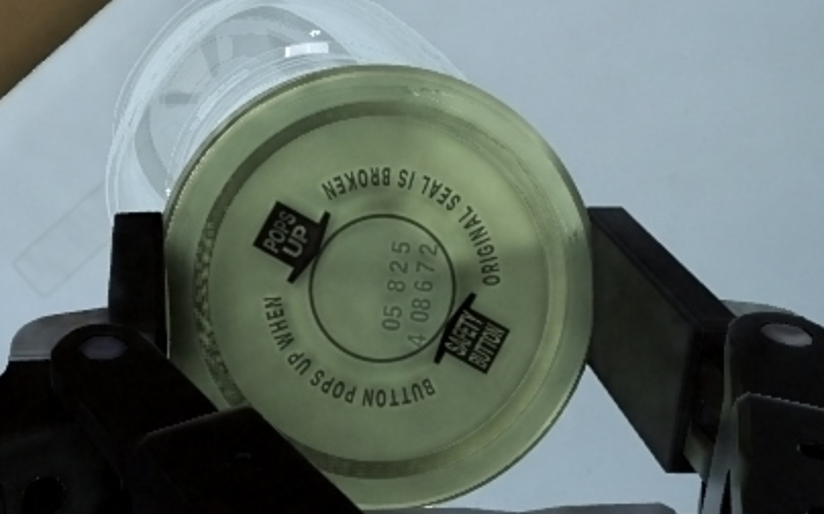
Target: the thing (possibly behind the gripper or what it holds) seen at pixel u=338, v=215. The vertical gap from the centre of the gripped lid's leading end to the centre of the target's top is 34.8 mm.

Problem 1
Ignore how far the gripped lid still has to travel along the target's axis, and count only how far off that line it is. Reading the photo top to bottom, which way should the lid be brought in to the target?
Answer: Toward the top
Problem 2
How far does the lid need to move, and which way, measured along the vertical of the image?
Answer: 3 mm toward the top
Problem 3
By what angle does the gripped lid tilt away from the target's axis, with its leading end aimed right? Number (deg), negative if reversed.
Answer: 0
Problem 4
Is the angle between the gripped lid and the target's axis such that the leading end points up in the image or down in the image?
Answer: Down
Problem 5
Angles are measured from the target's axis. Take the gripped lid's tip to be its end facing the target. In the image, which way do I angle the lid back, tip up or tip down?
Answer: Tip up
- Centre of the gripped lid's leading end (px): [365, 277]
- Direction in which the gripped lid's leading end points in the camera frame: [-0.05, 0.00, 1.00]
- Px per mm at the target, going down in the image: 5.3
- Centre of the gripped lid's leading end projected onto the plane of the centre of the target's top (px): [326, 230]
